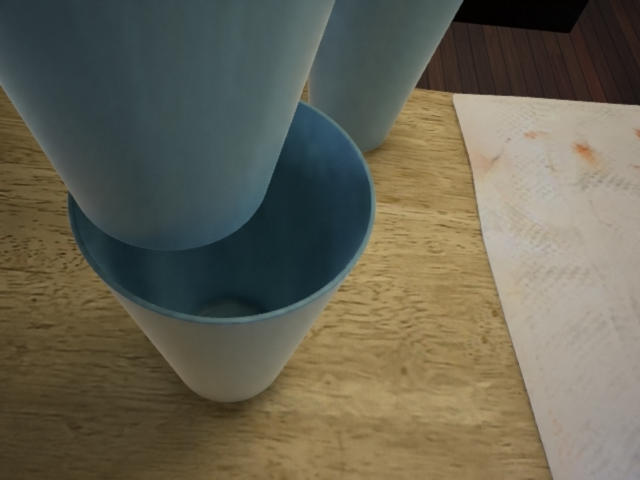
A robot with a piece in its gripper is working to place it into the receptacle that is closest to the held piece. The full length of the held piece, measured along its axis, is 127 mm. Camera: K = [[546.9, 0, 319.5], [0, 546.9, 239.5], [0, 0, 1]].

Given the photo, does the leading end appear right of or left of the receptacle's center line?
left

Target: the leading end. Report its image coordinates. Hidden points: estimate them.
(174,174)

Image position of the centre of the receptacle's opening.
(228,184)

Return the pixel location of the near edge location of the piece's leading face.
(177,253)

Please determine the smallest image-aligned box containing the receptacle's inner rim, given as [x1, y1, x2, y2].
[73, 84, 369, 317]

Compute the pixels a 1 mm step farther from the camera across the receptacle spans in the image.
2.7

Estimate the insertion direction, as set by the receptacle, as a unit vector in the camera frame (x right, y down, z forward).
[-0.13, 0.54, 0.83]

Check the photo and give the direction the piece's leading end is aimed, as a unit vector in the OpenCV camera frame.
[-0.15, 0.54, 0.83]

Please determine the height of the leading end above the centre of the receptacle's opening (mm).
3

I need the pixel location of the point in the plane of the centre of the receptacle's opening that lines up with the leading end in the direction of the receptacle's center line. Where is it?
(175,181)
